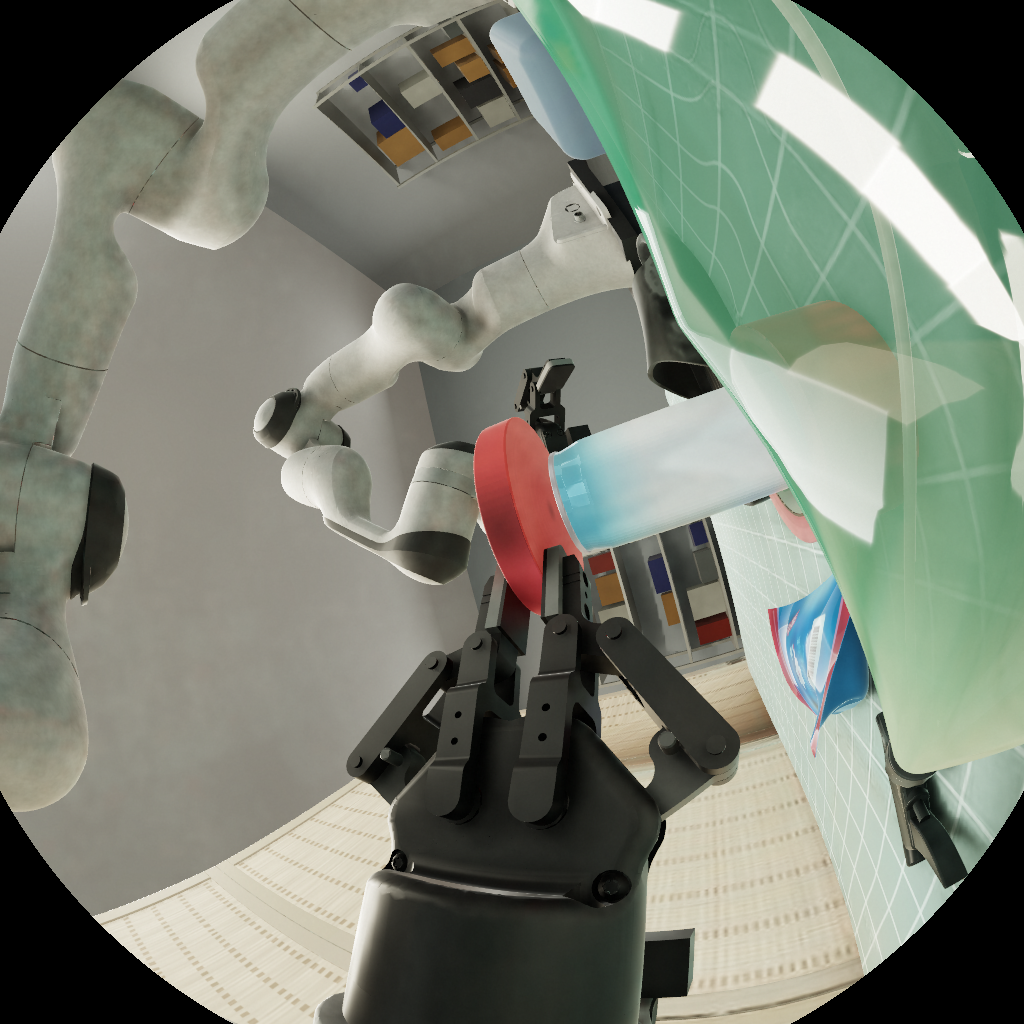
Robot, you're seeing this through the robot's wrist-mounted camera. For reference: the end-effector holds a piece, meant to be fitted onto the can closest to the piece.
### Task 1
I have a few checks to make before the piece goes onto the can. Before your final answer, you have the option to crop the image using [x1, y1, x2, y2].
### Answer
[420, 390, 680, 650]
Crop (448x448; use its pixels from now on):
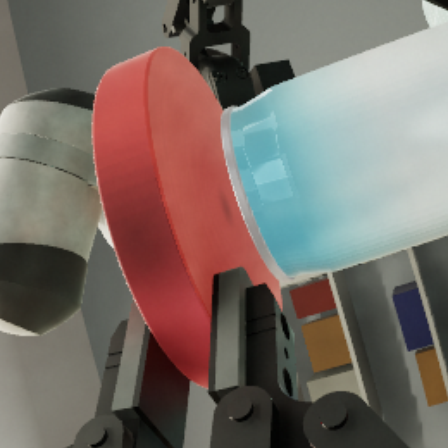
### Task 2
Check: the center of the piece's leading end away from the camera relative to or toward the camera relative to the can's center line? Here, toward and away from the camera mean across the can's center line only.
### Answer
Away
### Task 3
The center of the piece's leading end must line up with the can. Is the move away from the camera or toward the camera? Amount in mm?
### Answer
Toward, 5.2 mm
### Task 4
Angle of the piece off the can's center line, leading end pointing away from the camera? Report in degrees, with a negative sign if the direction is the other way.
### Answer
0
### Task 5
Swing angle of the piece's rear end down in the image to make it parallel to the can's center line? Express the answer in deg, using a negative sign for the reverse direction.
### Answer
1
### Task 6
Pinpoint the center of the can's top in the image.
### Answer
(257, 194)
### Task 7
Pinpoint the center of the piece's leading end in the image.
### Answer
(226, 207)
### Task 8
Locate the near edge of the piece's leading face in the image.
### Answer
(172, 226)
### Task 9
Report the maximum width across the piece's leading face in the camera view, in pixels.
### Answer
348 px
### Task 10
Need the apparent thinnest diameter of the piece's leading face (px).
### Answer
91 px
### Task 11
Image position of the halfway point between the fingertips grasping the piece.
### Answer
(202, 325)
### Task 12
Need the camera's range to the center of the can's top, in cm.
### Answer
18.7 cm
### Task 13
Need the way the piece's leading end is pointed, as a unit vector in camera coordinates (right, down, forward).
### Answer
[0.89, -0.30, -0.34]
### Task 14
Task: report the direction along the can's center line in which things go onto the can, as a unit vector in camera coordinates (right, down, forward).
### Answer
[0.88, -0.31, -0.35]
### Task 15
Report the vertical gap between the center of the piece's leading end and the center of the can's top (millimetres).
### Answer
10.9 mm
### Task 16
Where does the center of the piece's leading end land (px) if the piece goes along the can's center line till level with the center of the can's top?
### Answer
(262, 195)
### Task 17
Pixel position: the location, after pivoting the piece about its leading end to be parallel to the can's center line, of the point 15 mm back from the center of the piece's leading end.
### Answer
(178, 224)
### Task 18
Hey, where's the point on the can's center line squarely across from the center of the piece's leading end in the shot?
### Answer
(220, 207)
